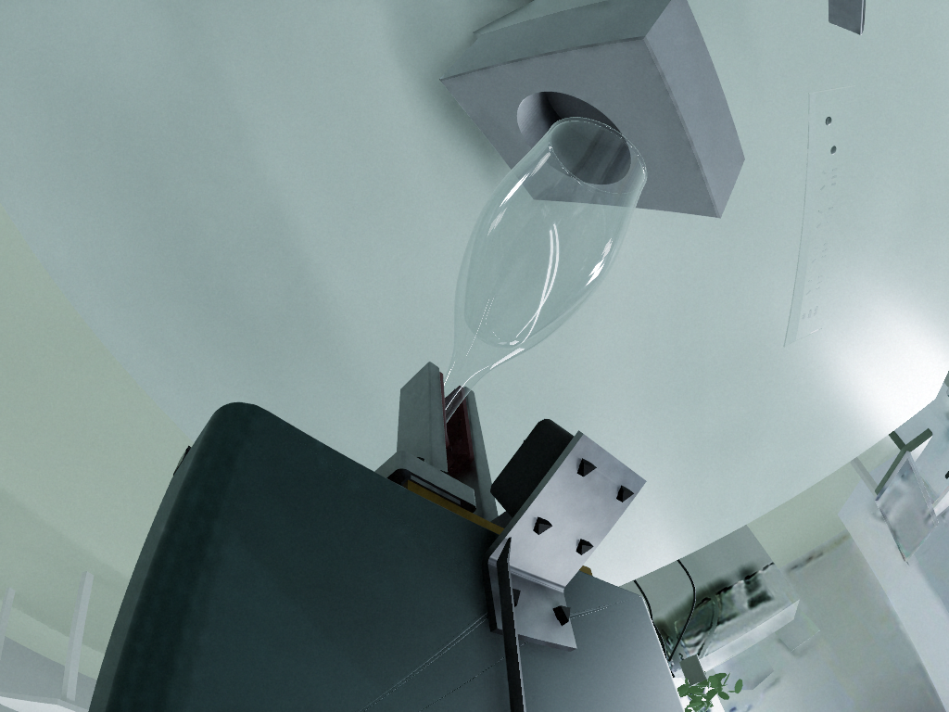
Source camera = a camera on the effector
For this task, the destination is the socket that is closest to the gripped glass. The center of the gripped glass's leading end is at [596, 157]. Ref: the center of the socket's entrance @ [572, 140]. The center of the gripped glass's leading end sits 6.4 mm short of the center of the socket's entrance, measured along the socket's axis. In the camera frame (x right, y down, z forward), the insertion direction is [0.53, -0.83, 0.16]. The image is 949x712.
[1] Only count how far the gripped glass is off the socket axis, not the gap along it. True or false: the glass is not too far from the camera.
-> True
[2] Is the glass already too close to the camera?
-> Yes
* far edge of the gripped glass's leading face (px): [579, 180]
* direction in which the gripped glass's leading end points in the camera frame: [0.52, -0.84, 0.16]
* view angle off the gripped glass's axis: 54°
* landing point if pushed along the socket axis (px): [602, 148]
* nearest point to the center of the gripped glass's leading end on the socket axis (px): [566, 149]
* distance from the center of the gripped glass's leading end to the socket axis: 16 mm
